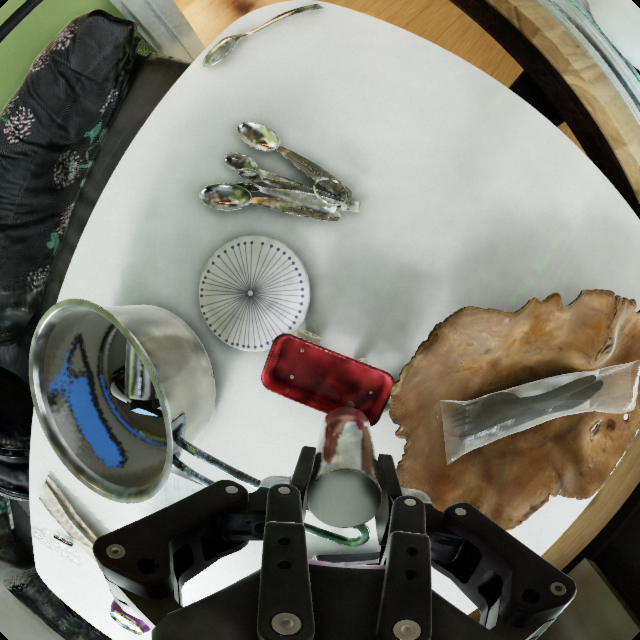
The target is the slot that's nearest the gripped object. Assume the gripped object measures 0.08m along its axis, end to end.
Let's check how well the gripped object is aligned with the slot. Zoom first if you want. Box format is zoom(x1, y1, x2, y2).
zoom(190, 250, 490, 550)
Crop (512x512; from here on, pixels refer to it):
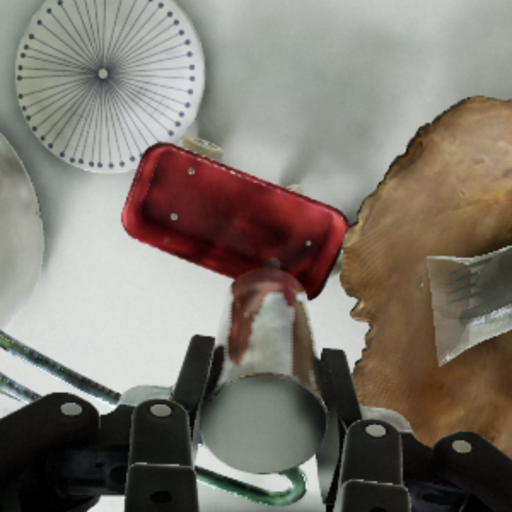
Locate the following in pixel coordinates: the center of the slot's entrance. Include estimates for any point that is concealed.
x=233, y=226
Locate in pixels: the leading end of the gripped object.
x=265, y=306
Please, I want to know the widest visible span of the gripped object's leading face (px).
84
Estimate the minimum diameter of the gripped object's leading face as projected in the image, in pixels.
76
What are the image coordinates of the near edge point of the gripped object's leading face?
x=270, y=267
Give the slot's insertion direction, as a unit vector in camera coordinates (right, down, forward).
[0.09, -0.09, 0.99]
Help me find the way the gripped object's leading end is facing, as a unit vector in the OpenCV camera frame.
[0.08, -0.04, 1.00]
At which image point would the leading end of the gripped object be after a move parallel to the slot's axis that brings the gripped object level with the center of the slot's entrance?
x=266, y=270
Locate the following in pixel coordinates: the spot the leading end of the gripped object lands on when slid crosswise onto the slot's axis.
x=227, y=255
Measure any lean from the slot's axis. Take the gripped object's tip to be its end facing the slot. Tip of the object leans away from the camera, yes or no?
Yes
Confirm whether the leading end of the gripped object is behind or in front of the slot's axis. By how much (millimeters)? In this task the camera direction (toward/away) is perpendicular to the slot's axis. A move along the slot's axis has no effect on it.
19.5 mm behind
